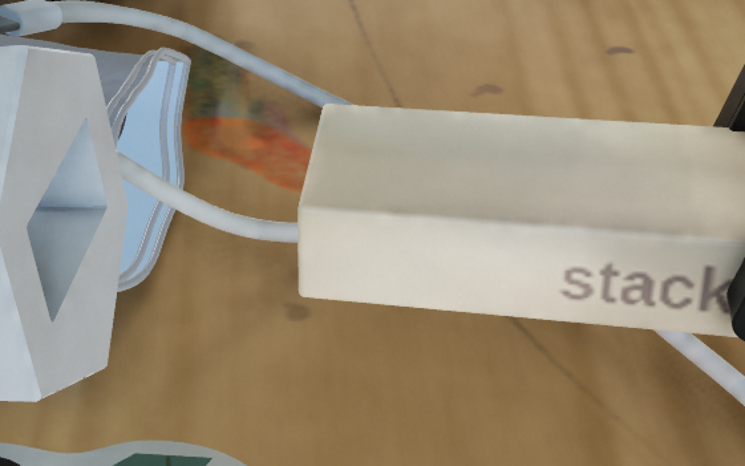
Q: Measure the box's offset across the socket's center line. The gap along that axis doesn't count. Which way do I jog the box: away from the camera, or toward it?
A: toward

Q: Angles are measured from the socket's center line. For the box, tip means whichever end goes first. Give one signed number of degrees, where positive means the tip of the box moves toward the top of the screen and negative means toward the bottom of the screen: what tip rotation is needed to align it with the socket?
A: -6

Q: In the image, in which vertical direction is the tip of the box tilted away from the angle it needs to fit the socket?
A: Up

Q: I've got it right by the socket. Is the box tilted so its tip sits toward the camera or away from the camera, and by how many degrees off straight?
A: Tip toward the camera, 5°

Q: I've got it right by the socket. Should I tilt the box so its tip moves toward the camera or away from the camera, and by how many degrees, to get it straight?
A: Tip away from the camera, 5°

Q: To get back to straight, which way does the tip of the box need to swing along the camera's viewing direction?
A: Away from the camera

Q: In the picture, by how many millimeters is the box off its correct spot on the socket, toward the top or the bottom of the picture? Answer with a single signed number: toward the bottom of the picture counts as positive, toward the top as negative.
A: -1.7 mm

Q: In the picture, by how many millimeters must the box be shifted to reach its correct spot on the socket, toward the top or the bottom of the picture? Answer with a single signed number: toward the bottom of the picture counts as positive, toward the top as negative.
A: +1.7 mm
